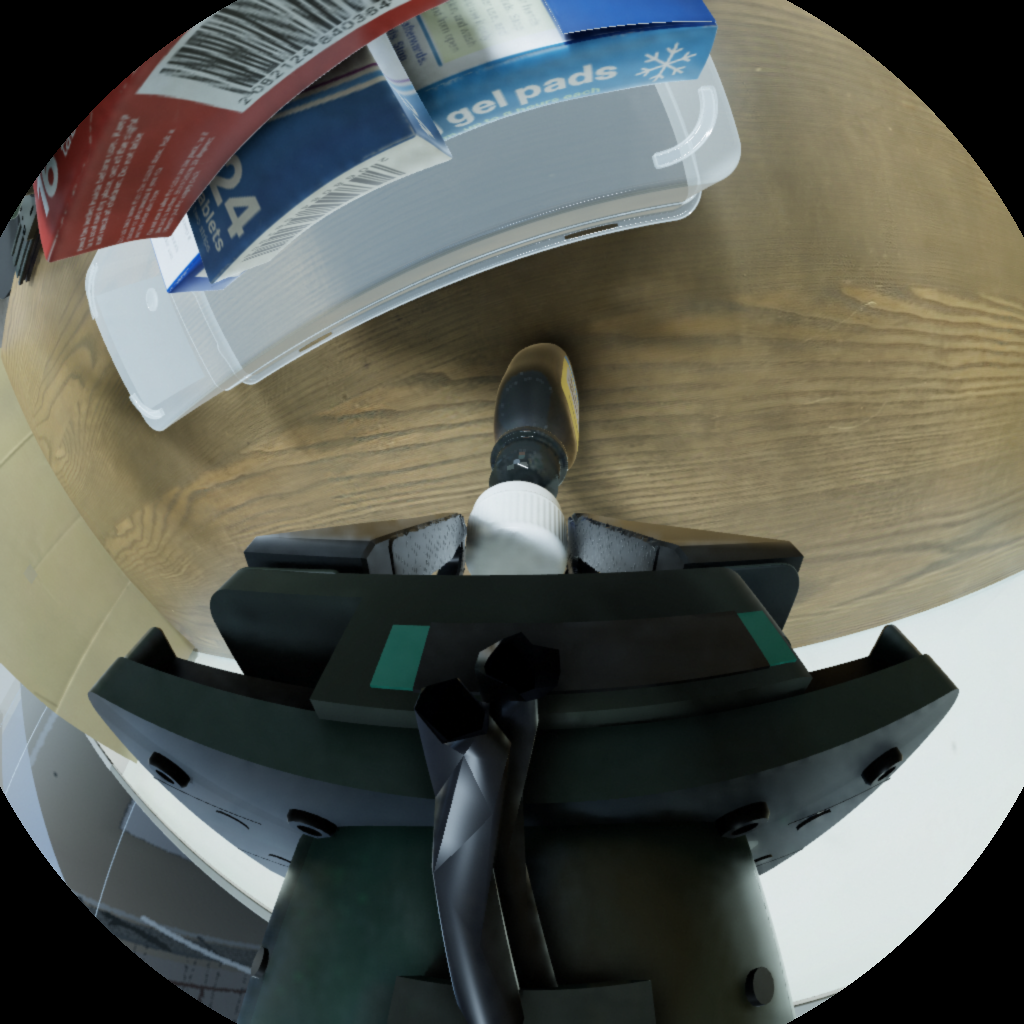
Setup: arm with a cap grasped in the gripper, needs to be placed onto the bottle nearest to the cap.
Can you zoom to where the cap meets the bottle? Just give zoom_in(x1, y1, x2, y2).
zoom_in(410, 370, 600, 560)
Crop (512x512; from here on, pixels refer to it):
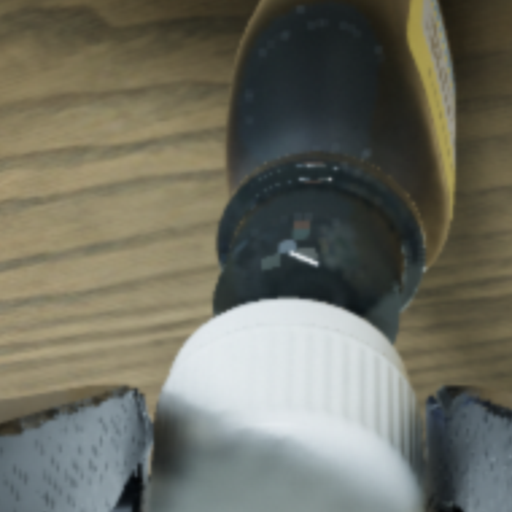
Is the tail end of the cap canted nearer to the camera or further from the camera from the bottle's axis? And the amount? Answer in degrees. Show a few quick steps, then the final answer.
Leading end at (288, 396)
10 mm back along its center line: (287, 453)
If it were straight, that would be at (275, 452)
The difference has a component of 1.5 px nearer to the camera
At about 6.51 px/mm, that's 1.5 / 6.51 = 0.2 mm
Its tail end leans asin(0.2 / 10) = 1° that way, so its leading end points further from the camera
Answer: nearer, 1°
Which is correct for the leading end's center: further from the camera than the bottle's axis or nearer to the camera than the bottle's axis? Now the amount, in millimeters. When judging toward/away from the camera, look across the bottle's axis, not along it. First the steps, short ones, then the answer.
Leading end at (288, 396), bottle at (305, 316)
Gap along the axis ≈ 13.4 mm
Pushed straight on, it lands at (304, 331)
Its miss has a component of 15.2 px further from the camera
Scale that way ≈ 6.3 px/mm
Offset = 15.2 / 6.3 = 2.4 mm
Answer: further, 2.4 mm
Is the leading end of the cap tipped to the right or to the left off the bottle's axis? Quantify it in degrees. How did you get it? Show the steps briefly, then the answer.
Leading end at (288, 396)
10 mm back along its center line: (287, 453)
If it were straight, that would be at (275, 452)
The difference has a component of 11.5 px to the right
At about 8.91 px/mm, that's 11.5 / 8.91 = 1.3 mm
Its tail end leans asin(1.3 / 10) = 7° that way, so its leading end points to the left
Answer: left, 7°
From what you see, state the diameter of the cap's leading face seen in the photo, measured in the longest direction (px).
241 px
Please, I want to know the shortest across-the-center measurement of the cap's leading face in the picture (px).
187 px
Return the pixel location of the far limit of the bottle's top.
(288, 387)
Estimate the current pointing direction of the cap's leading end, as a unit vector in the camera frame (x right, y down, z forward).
[0.03, -0.62, 0.78]
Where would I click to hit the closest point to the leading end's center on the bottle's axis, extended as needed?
(289, 380)
